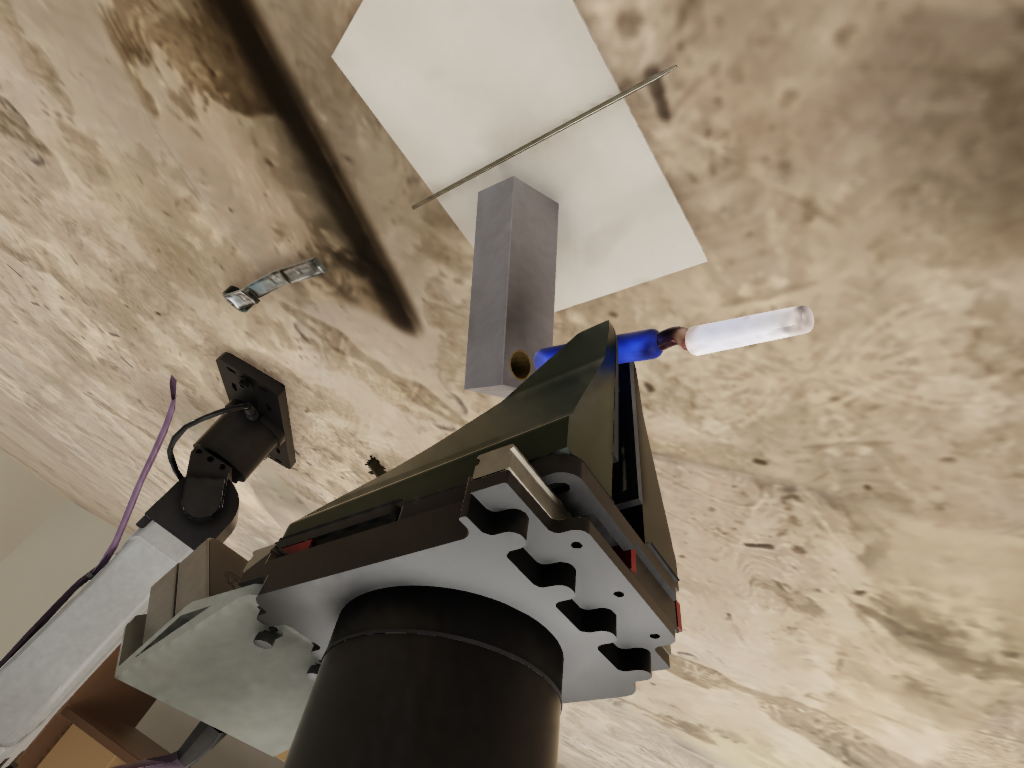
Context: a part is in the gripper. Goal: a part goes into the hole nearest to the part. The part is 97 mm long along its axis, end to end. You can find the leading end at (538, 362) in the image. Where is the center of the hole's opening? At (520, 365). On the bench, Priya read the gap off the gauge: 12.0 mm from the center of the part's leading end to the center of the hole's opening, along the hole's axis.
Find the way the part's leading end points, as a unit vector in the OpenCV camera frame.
[-0.72, 0.11, 0.69]
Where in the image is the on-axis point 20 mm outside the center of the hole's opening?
(559, 359)
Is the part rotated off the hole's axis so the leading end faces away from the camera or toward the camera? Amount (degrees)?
0°
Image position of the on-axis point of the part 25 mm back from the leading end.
(592, 352)
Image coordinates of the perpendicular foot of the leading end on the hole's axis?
(543, 361)
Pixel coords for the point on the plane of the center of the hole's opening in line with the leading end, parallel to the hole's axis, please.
(516, 365)
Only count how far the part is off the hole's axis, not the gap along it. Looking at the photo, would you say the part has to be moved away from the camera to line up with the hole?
Yes
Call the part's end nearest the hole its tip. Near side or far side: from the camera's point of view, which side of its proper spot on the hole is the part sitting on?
Near side
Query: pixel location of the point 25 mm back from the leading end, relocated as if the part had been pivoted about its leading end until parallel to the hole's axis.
(592, 354)
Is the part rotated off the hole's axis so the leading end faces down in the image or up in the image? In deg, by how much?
1° down
